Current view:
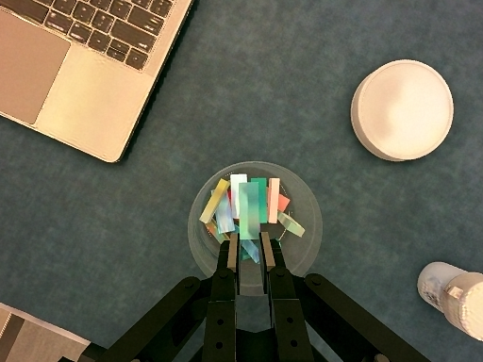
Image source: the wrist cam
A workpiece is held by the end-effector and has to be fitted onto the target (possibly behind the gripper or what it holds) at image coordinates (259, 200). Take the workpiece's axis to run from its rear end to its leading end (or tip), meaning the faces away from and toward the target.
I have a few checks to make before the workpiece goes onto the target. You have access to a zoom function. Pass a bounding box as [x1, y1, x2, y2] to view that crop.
[210, 150, 310, 250]
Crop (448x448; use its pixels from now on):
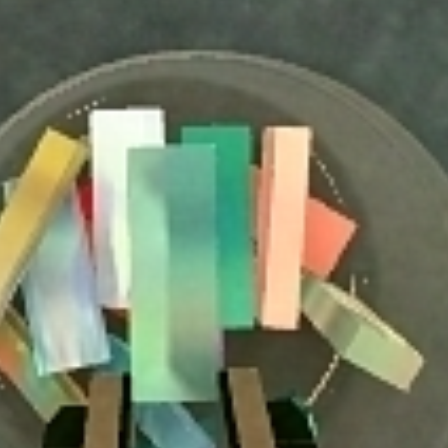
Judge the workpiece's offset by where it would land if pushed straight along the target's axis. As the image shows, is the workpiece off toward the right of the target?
No
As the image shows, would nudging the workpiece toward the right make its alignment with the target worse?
No
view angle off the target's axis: 9.6°
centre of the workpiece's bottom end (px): (171, 268)
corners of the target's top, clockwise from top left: (180, 126), (251, 124), (255, 328), (184, 330)
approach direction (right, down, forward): [-0.05, -0.01, 1.00]
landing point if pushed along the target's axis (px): (158, 244)
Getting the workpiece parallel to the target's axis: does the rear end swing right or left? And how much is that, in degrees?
Can't tell exactly from this view: somewhere between 7.0° left and 21.0° right. A closer look or another angle would help.
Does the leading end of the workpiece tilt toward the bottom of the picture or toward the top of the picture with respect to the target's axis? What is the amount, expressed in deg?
Hard to tell from this view: probably between 18.0° up and 10.0° down. I'd look again from closer, or from another side.
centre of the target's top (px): (218, 227)
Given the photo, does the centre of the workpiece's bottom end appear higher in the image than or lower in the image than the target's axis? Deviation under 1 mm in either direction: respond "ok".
lower
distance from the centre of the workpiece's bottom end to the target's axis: 13 mm
